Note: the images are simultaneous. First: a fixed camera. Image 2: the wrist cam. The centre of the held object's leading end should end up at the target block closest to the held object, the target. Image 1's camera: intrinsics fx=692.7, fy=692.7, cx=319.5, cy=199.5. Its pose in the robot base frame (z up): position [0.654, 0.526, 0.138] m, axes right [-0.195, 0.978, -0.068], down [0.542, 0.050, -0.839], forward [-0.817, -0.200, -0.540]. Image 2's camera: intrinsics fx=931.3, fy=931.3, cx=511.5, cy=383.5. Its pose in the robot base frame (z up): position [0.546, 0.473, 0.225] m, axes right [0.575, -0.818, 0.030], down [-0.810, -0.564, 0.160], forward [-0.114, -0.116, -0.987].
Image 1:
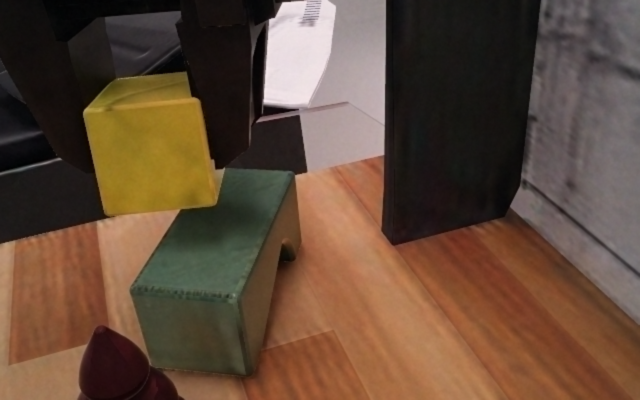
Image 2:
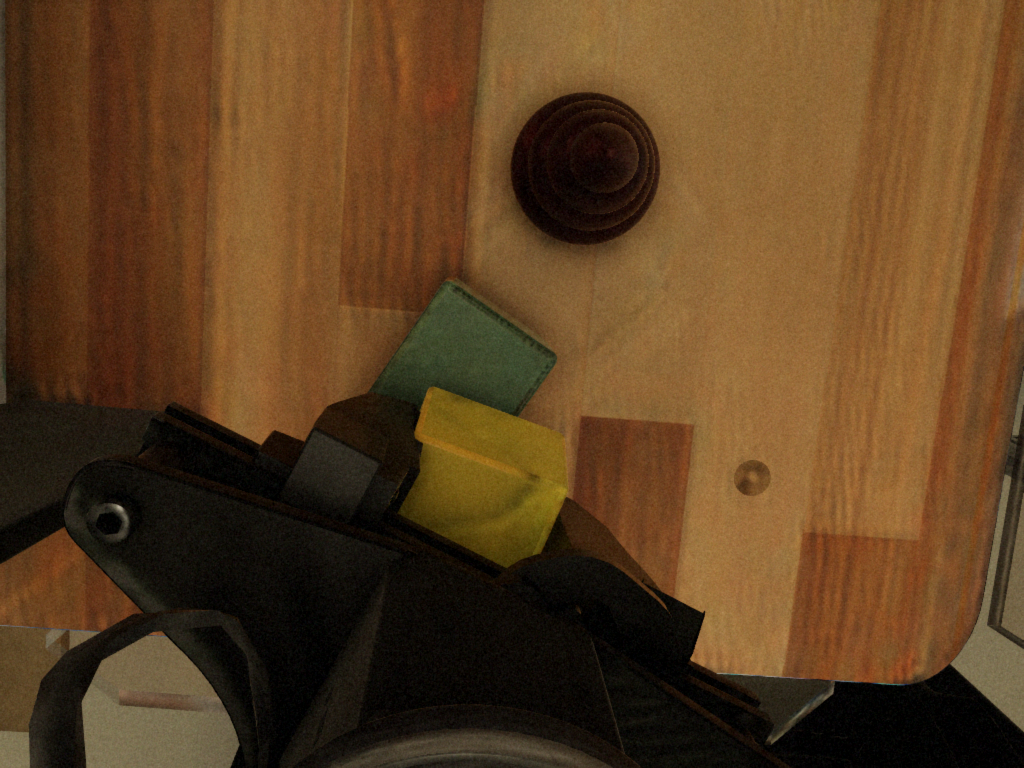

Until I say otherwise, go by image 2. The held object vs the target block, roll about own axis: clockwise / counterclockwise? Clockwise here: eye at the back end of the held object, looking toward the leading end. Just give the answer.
counterclockwise

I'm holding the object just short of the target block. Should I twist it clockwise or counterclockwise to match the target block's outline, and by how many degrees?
Clockwise, 14 degrees.

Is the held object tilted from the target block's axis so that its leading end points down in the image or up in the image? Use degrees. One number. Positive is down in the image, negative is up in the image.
-8

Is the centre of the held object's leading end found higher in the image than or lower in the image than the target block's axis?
lower

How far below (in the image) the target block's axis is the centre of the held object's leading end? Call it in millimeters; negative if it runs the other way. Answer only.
4.9

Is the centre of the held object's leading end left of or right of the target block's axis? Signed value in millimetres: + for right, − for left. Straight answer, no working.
11.1

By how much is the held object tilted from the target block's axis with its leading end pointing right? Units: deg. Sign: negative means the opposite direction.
2

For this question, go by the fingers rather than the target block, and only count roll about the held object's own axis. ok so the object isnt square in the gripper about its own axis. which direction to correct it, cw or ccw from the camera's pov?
cw

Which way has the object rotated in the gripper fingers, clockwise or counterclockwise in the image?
Counterclockwise

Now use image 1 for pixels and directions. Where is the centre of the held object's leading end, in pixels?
(170, 189)

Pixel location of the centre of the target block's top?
(220, 222)

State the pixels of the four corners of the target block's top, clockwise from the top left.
(206, 165), (295, 168), (238, 298), (125, 288)

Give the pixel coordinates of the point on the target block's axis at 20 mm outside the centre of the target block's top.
(209, 160)

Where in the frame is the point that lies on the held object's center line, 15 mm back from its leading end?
(159, 138)

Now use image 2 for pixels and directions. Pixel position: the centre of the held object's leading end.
(472, 472)

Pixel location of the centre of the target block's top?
(421, 436)

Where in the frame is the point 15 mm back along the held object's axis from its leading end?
(469, 502)

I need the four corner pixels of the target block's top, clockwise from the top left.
(446, 278), (561, 358), (398, 586), (284, 512)

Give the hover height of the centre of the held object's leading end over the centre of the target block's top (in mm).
11.6

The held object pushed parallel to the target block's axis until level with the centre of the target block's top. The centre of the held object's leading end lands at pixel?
(473, 458)

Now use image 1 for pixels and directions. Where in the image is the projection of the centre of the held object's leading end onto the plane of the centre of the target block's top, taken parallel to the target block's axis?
(177, 224)

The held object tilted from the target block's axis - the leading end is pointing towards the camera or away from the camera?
towards
